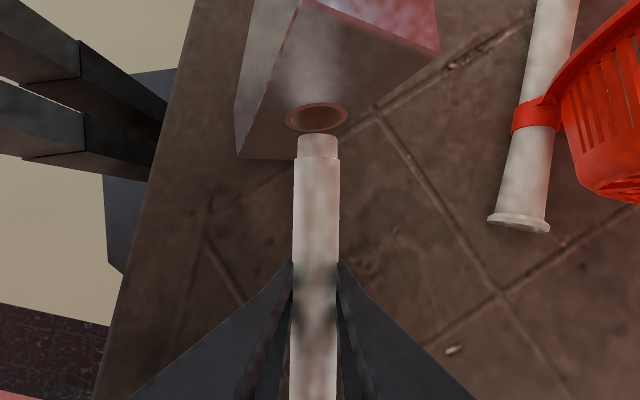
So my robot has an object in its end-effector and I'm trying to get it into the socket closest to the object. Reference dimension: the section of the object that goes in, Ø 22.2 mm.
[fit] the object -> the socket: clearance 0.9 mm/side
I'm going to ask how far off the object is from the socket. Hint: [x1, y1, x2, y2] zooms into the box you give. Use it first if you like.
[230, 50, 450, 270]
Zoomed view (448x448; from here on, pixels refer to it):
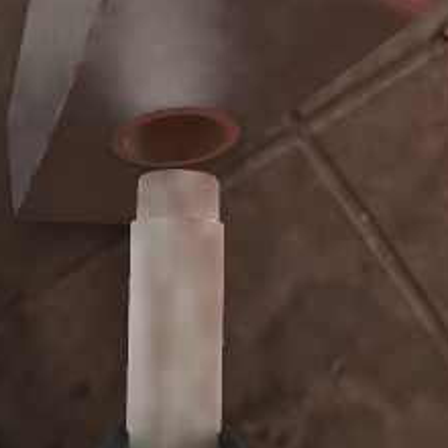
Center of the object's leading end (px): [178, 179]
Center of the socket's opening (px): [176, 141]
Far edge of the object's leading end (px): [180, 188]
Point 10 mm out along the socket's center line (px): [180, 183]
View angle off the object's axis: 77°
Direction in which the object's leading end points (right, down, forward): [0.02, -1.00, -0.05]
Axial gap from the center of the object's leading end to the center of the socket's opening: 8 mm
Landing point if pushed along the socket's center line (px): [175, 146]

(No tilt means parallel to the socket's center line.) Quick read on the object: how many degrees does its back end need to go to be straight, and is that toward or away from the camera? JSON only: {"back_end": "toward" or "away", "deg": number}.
{"back_end": "toward", "deg": 6}

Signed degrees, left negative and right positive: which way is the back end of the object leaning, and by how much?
-7°

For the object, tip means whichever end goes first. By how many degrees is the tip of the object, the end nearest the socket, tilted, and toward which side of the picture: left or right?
7° to the right

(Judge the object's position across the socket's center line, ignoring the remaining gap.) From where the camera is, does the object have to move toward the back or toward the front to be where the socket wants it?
front

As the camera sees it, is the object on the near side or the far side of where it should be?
the far side
